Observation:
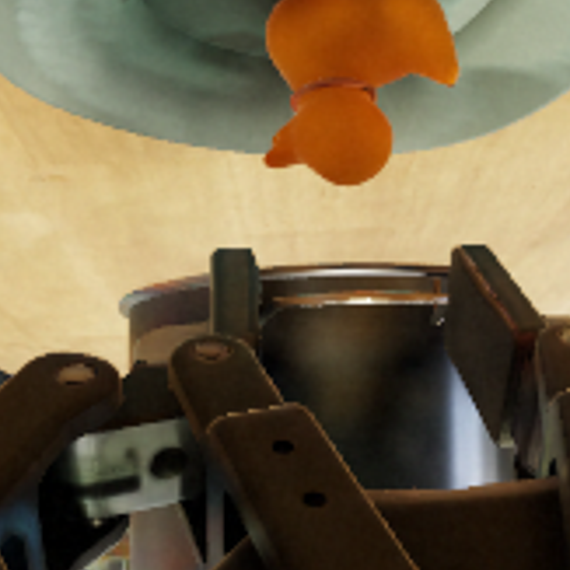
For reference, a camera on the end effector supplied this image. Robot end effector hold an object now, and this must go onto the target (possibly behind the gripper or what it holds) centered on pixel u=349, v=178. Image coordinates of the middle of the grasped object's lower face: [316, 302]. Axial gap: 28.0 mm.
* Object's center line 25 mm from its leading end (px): [320, 405]
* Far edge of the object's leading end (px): [321, 329]
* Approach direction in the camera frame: [-0.02, -0.92, 0.38]
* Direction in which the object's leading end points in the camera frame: [-0.02, -0.95, 0.31]
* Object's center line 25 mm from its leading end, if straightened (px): [321, 404]
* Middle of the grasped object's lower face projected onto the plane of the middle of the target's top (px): [310, 194]
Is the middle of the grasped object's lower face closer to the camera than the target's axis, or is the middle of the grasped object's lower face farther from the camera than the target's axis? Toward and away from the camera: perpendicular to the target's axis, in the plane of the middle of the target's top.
Farther
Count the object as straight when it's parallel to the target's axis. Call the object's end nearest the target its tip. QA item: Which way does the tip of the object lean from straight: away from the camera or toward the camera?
The tip leans 4° toward the camera.
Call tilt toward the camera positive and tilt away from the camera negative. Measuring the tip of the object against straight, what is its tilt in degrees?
+4°
